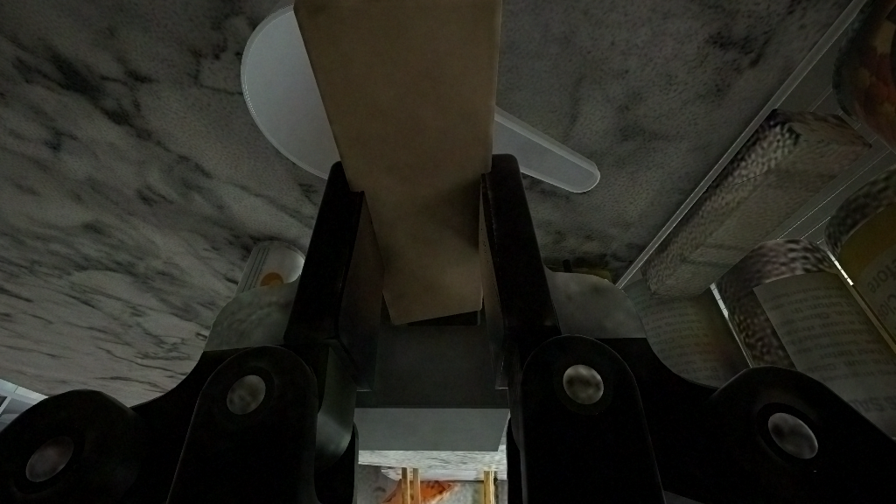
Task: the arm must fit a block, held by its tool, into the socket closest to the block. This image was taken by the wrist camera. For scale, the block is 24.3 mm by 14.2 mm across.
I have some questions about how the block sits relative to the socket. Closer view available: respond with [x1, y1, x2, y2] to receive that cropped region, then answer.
[240, 0, 710, 470]
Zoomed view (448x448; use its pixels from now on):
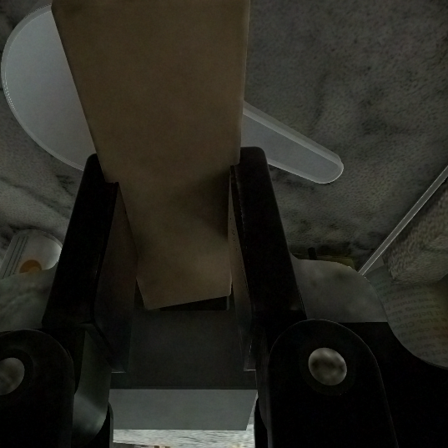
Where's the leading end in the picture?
(185, 282)
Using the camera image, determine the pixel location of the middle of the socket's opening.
(186, 287)
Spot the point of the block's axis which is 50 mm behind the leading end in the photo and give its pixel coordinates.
(167, 139)
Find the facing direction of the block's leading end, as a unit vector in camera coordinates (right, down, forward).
[0.04, 0.62, 0.78]
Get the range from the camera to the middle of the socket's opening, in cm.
11.2 cm
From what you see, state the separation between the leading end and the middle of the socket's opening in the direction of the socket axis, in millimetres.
6 mm
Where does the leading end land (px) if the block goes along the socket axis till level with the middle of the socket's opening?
(186, 292)
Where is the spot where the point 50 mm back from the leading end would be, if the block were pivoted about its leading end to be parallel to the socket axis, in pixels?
(164, 142)
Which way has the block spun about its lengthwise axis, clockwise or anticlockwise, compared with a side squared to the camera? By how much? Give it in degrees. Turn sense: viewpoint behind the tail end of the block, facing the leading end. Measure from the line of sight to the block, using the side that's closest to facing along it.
Anticlockwise, 3 deg
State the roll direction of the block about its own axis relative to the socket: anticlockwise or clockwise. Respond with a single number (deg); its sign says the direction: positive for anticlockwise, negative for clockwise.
11
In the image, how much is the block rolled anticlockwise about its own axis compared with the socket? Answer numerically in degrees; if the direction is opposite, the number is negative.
11
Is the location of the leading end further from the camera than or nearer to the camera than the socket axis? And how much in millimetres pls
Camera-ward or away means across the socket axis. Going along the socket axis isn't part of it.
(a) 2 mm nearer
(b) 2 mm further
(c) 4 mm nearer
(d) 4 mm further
a
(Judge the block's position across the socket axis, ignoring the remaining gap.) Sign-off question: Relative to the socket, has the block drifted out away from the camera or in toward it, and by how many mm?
In toward the camera, 2 mm
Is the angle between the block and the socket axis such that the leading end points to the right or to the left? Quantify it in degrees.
Left, 1 deg
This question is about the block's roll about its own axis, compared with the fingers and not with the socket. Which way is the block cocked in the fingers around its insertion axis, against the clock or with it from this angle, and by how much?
Against the clock, 8°
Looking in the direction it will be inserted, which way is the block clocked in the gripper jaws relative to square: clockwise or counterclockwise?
Counterclockwise
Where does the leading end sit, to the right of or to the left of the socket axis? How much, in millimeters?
0 mm
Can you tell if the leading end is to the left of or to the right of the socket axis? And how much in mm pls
0 mm
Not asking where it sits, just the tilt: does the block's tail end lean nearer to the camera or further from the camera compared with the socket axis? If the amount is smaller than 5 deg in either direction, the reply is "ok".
ok
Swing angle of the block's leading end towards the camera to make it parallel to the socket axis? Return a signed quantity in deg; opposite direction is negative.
-1
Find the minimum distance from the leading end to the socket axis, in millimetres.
2 mm
